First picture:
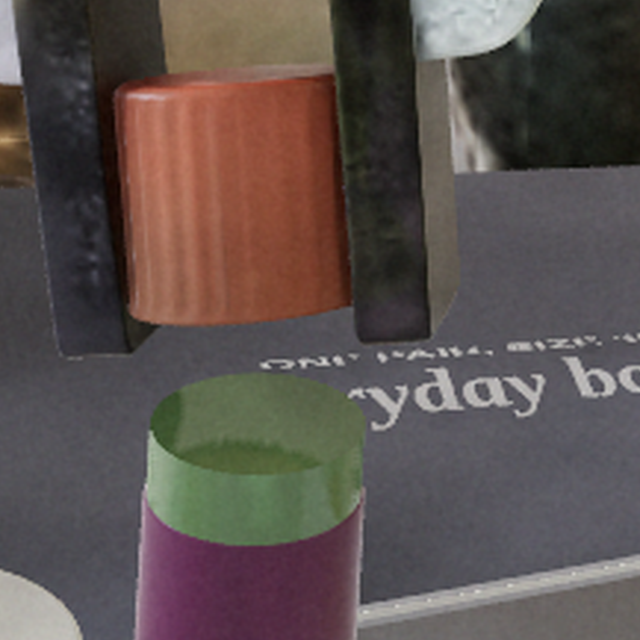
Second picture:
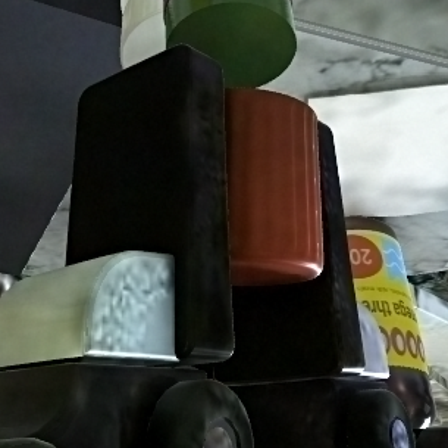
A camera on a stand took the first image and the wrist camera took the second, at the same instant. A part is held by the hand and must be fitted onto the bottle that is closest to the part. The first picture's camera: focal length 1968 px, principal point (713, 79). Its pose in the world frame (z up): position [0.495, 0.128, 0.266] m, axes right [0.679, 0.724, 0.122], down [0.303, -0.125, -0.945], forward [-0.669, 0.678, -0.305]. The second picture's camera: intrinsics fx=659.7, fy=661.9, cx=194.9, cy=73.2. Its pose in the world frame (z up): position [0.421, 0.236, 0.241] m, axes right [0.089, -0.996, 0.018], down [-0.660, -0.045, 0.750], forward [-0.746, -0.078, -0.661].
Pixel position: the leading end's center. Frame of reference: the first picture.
(257, 300)
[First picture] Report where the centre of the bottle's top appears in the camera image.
(259, 421)
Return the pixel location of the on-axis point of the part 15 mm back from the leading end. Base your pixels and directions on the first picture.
(246, 145)
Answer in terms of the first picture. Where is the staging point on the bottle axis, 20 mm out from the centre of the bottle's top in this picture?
(270, 232)
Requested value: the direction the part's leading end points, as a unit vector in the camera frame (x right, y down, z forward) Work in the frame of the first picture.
[0.05, 1.00, 0.09]
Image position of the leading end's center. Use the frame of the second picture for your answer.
(233, 119)
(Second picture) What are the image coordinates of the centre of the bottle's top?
(231, 51)
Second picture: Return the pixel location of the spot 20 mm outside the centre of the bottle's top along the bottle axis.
(239, 158)
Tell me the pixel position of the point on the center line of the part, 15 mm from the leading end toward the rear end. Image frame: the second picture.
(232, 222)
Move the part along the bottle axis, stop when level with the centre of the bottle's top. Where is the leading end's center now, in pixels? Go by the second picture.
(229, 57)
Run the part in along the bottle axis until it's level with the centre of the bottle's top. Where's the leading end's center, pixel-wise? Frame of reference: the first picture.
(251, 414)
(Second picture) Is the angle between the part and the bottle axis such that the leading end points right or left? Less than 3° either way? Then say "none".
right
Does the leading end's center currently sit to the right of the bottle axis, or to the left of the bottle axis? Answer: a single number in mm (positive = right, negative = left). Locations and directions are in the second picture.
-0.3
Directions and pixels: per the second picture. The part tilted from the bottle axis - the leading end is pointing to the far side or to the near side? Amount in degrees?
16° to the near side
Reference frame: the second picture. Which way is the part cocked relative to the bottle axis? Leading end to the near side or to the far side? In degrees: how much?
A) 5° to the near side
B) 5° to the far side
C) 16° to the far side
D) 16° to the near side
D
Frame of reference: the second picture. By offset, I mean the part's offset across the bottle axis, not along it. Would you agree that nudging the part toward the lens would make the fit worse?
No
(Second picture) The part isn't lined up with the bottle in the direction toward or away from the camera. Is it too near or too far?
Too far
